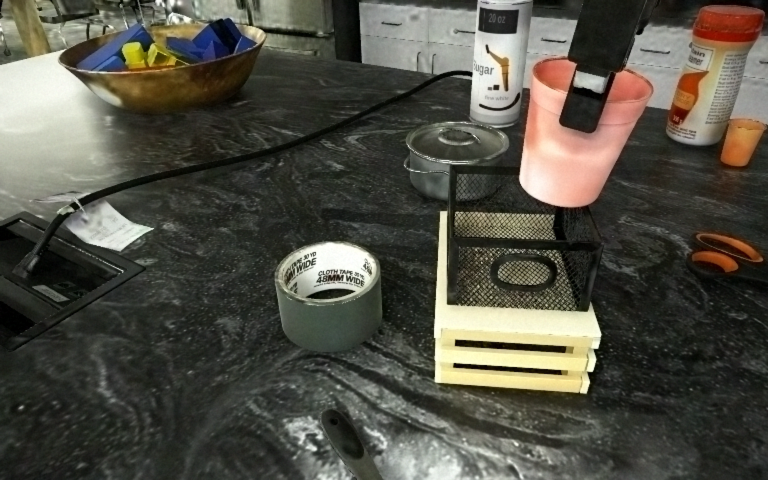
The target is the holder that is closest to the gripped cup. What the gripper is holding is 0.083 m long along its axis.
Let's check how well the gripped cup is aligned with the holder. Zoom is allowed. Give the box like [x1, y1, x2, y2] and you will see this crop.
[328, 0, 768, 440]
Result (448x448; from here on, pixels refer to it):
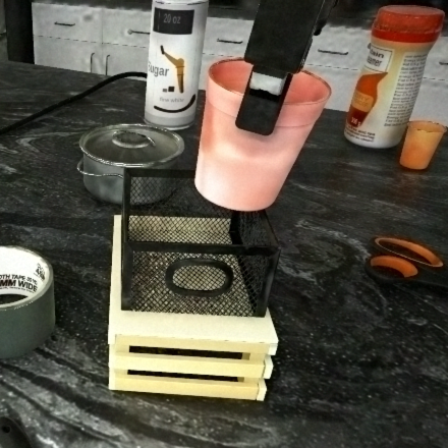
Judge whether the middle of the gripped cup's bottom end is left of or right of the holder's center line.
Right
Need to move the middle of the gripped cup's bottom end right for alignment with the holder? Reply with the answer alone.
No
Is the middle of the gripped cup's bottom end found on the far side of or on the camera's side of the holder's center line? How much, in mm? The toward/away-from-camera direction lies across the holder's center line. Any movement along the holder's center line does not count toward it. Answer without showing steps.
14.3 mm to the far side
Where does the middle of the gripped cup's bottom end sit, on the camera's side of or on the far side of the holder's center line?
Far side
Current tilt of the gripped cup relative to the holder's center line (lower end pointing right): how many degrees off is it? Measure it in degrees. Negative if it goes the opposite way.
-6
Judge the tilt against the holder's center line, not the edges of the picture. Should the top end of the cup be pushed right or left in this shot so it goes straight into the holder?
Left.
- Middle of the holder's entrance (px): (192, 202)
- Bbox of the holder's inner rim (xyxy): [126, 168, 278, 246]
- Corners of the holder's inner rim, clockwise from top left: (126, 168), (245, 171), (278, 246), (127, 240)
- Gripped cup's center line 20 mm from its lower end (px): (241, 166)
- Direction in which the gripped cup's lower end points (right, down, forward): [-0.06, 0.79, 0.61]
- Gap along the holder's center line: 5.9 mm
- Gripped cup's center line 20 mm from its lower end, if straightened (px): (238, 165)
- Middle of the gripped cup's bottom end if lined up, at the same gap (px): (193, 195)
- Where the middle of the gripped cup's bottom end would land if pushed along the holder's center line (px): (232, 198)
